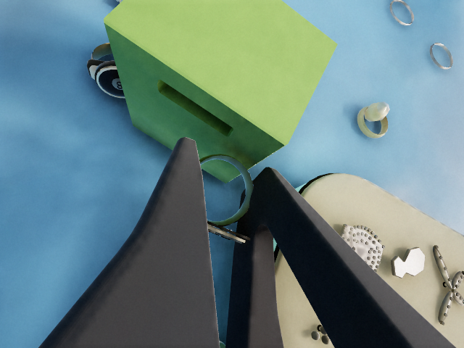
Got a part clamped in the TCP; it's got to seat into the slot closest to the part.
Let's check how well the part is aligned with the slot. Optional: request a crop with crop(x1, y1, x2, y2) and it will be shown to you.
crop(120, 30, 350, 260)
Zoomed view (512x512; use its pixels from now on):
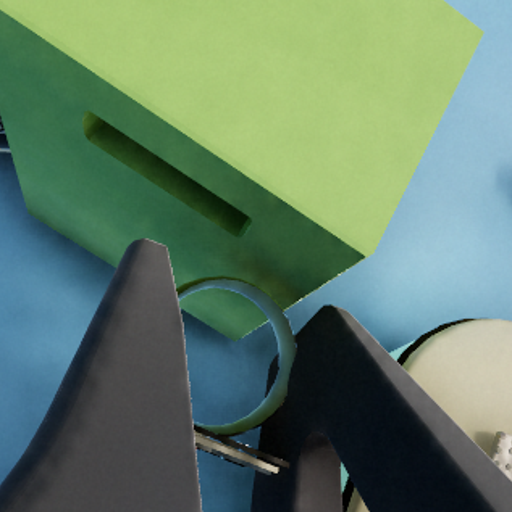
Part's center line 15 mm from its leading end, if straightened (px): [190, 386]
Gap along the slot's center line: 0.13 cm
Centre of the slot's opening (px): [167, 178]
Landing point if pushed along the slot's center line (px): [254, 275]
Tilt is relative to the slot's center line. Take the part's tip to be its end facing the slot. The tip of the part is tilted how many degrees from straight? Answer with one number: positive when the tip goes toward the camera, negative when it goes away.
+5°
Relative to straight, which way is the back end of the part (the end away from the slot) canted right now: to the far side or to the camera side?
Far side
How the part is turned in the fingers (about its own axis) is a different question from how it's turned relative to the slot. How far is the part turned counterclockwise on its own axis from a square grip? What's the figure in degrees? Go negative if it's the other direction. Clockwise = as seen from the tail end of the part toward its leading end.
+3
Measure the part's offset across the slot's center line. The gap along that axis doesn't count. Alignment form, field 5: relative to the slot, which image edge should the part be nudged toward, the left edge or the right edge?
Left edge
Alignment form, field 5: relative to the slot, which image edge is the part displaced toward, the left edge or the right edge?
Right edge
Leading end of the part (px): [250, 284]
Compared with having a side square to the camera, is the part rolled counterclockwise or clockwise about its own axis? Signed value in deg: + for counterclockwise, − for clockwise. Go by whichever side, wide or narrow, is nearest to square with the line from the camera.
-17
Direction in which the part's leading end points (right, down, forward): [0.37, -0.91, 0.22]
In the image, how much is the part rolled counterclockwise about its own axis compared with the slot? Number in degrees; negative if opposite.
-8
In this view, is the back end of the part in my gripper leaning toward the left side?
No
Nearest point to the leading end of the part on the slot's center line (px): [161, 187]
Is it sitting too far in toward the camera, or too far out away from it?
Too far out away from it
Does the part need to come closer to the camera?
Yes.
